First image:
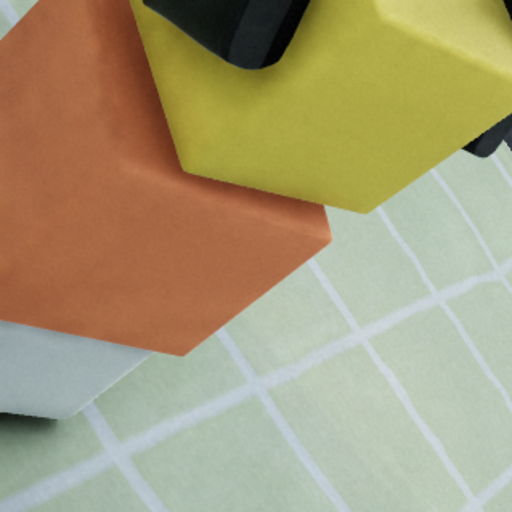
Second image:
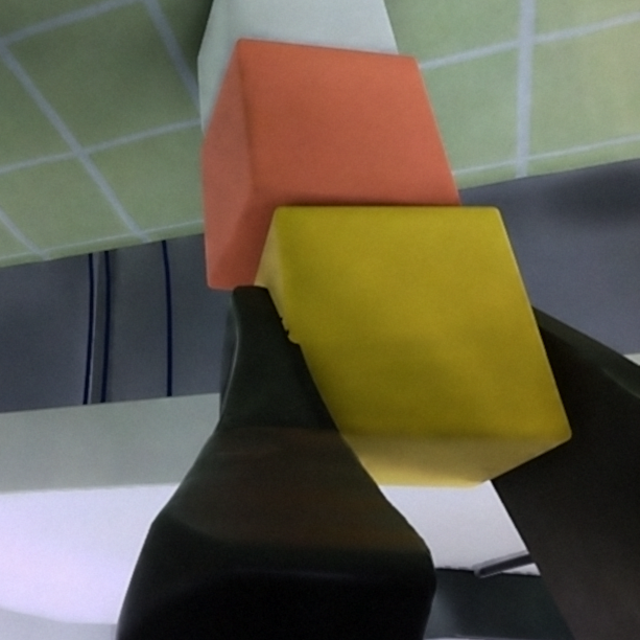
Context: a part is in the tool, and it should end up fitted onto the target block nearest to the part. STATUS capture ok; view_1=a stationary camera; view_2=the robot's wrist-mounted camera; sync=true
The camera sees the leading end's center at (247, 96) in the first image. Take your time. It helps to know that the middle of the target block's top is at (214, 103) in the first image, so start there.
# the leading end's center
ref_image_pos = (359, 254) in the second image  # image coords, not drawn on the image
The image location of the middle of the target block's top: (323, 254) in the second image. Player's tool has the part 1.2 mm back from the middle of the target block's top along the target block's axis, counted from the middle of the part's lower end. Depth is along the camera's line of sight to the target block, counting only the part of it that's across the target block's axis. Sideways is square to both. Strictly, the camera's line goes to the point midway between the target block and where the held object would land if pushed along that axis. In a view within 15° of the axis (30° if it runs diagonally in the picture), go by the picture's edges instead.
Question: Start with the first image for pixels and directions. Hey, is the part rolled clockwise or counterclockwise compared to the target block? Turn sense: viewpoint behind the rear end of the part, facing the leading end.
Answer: counterclockwise
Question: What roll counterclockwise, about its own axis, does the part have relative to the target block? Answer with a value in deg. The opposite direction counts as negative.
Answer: 8
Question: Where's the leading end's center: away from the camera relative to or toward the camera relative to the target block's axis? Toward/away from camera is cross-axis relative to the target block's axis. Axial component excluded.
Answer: away
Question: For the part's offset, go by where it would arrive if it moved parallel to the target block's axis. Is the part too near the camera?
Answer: No
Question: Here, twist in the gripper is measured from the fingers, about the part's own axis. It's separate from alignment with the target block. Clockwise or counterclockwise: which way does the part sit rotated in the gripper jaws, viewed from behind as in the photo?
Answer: Counterclockwise
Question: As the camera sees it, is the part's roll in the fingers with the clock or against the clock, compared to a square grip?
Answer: against the clock
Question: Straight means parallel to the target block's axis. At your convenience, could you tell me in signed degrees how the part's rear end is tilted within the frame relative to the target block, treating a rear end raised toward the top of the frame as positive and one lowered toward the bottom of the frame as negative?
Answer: -2°
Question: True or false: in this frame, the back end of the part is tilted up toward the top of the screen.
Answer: False
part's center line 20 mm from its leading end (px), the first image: (346, 16)
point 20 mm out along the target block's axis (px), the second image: (340, 361)
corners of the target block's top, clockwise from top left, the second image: (253, 188), (467, 209), (377, 305), (206, 290)
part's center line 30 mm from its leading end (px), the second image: (393, 430)
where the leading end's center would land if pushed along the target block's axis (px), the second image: (358, 248)
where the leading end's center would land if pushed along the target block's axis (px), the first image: (242, 101)
